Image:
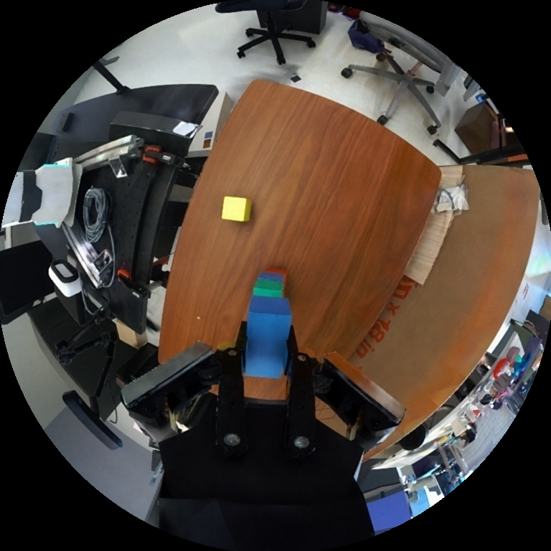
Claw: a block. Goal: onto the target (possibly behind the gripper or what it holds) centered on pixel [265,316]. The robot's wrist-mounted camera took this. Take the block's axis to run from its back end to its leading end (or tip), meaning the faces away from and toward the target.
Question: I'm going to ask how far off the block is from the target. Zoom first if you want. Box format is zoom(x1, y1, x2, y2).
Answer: zoom(200, 260, 320, 380)
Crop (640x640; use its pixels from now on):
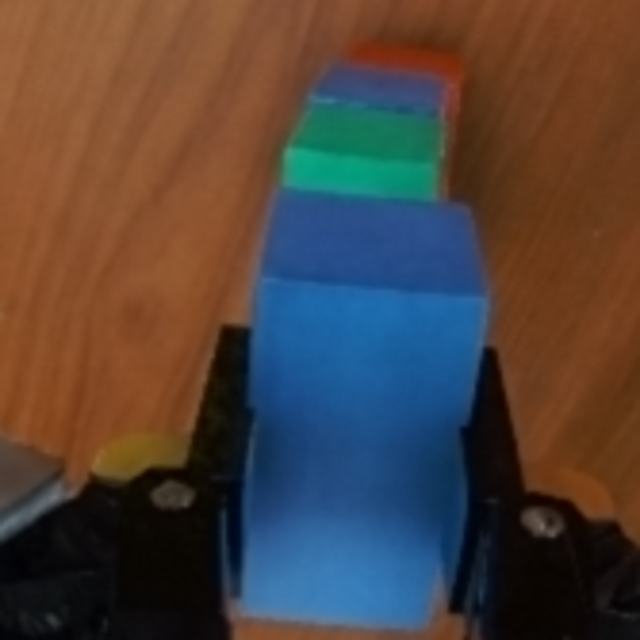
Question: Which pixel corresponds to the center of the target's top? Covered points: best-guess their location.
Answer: [347, 301]
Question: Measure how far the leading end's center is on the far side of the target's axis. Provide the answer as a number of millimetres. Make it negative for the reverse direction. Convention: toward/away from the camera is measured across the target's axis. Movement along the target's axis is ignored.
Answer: -7.4
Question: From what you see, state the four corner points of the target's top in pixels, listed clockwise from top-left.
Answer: [283, 145], [441, 166], [406, 438], [266, 416]
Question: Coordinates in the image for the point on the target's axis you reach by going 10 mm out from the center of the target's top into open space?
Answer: [339, 327]
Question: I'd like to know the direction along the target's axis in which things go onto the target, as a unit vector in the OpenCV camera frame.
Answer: [0.10, -0.27, 0.96]
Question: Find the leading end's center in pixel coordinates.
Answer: [352, 364]
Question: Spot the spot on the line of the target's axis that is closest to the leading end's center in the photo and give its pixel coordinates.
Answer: [317, 393]
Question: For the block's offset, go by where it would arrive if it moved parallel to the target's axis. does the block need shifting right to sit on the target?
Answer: no
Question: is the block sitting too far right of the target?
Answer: yes
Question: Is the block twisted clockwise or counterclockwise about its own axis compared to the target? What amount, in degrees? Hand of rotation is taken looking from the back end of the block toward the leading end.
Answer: Clockwise, 1 degree
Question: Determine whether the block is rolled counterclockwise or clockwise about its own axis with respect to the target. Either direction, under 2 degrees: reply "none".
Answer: none
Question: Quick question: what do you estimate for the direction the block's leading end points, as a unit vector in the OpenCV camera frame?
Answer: [-0.02, -0.30, 0.95]
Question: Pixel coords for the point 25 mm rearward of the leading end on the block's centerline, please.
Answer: [349, 461]
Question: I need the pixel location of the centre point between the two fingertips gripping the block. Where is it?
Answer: [352, 387]
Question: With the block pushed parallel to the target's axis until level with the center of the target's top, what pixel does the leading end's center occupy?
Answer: [377, 274]
